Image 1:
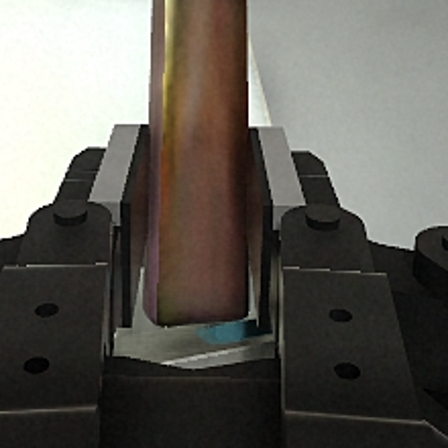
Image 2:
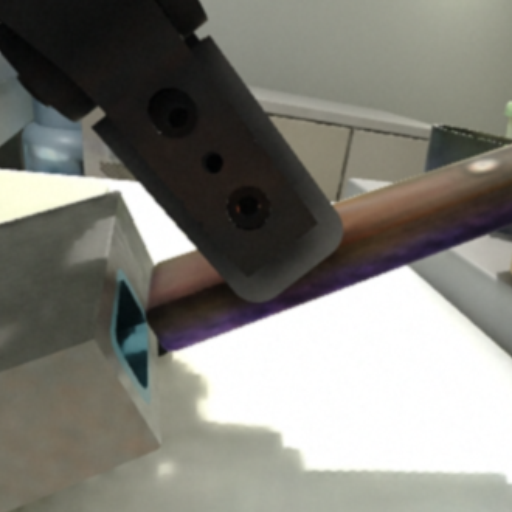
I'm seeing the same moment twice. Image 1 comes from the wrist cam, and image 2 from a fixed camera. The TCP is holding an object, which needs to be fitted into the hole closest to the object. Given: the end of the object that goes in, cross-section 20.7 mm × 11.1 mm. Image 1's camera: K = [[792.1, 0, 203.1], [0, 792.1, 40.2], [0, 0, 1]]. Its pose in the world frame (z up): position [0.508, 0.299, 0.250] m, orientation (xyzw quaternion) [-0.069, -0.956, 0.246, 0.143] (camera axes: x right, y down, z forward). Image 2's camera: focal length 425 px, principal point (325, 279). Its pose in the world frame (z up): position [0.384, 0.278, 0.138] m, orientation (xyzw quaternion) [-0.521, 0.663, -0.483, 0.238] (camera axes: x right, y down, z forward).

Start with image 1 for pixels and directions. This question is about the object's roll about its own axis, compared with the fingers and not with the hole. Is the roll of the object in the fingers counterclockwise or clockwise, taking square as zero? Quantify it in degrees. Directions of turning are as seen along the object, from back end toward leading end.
20° counterclockwise

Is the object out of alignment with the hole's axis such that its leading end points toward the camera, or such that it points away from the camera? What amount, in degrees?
2° away

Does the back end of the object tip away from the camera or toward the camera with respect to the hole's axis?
Toward

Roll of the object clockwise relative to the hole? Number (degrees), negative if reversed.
-2

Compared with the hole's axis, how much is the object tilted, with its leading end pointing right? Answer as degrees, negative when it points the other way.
-6

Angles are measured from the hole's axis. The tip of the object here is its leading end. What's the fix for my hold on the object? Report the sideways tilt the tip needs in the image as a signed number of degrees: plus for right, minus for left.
6°
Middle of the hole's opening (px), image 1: (263, 325)
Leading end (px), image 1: (195, 319)
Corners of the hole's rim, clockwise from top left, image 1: (203, 328), (299, 310), (324, 323), (222, 342)
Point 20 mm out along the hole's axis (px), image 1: (253, 224)
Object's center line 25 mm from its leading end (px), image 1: (197, 194)
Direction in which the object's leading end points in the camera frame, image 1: [-0.01, 1.00, -0.07]
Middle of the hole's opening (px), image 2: (133, 330)
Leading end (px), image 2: (155, 308)
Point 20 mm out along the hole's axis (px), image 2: (244, 291)
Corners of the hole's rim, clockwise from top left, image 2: (121, 274), (147, 323), (147, 396), (114, 341)
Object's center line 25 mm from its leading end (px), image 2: (272, 267)
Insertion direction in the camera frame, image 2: [-0.92, 0.33, -0.20]
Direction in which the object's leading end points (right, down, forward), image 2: [-0.94, 0.34, -0.09]
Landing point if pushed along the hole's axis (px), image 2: (144, 312)
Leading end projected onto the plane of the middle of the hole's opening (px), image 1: (197, 331)

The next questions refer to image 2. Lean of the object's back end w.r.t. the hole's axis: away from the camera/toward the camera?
Toward

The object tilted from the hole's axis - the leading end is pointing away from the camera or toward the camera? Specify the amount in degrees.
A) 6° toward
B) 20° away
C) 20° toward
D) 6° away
D
